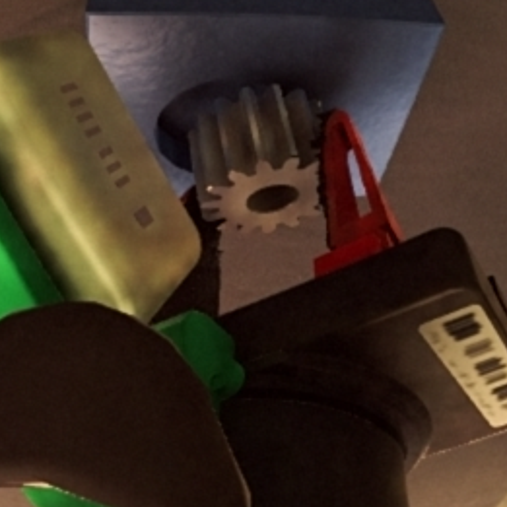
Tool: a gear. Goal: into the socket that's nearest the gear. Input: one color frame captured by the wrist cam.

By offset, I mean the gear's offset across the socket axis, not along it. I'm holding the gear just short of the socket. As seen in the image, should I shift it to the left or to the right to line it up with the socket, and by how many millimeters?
To the left, 10 mm

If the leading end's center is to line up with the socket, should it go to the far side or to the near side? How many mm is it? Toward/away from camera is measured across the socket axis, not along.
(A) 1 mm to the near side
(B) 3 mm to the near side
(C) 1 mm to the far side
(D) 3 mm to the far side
D

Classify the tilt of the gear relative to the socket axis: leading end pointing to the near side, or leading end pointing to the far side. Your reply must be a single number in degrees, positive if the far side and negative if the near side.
-7

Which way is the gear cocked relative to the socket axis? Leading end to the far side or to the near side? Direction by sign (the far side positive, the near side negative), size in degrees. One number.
-7

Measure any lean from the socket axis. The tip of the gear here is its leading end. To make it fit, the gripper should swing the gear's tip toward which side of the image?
Right

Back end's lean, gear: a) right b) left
a
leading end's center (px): [256, 128]
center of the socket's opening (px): [224, 131]
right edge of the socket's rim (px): [294, 120]
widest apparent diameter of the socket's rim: 141 px
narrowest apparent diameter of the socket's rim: 96 px
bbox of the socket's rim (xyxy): [154, 79, 294, 176]
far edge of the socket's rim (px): [232, 175]
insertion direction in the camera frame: [-0.15, -0.77, 0.61]
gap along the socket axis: 4 mm
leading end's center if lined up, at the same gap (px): [225, 140]
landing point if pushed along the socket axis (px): [254, 119]
